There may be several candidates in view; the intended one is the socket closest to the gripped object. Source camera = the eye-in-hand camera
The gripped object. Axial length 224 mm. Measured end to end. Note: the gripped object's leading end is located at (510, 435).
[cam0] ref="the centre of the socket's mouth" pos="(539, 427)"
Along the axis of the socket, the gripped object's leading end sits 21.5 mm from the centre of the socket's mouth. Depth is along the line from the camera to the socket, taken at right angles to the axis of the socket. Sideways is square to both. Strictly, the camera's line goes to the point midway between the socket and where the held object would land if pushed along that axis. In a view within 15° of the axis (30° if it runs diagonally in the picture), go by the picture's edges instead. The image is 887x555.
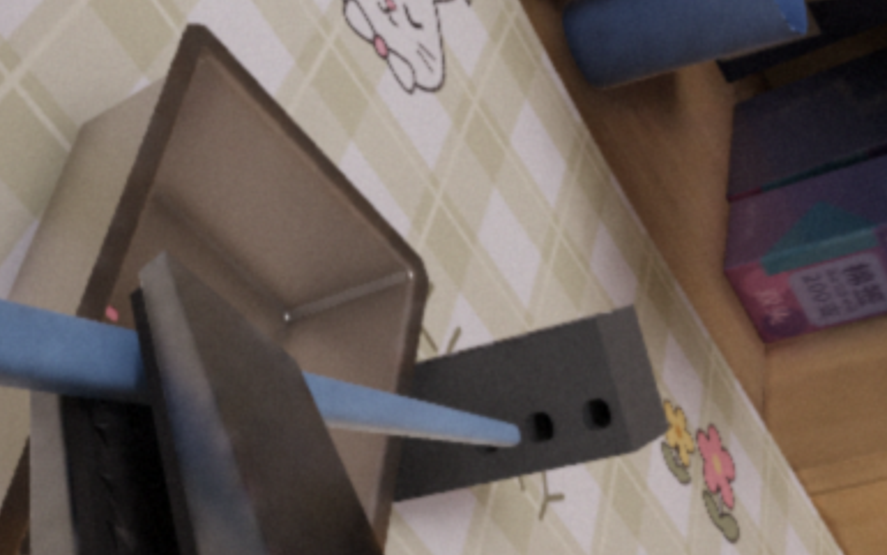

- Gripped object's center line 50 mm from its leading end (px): (443, 423)
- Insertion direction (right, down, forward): [0.46, -0.10, 0.88]
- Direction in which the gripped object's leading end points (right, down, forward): [0.29, 0.16, 0.94]
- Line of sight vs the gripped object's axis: 15°
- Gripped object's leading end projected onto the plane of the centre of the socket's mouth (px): (549, 416)
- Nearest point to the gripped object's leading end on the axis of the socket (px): (499, 447)
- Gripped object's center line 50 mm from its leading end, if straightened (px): (396, 490)
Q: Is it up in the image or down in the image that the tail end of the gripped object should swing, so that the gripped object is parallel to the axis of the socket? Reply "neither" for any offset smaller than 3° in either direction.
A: Down
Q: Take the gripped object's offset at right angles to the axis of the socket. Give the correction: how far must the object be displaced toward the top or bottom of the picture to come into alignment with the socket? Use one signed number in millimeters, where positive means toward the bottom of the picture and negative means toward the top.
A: +1.2 mm
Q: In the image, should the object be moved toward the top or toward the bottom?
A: Bottom
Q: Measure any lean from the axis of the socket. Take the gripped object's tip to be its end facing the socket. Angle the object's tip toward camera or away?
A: toward
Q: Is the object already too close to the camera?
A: Yes
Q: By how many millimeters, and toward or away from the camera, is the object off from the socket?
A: 3.7 mm toward the camera.
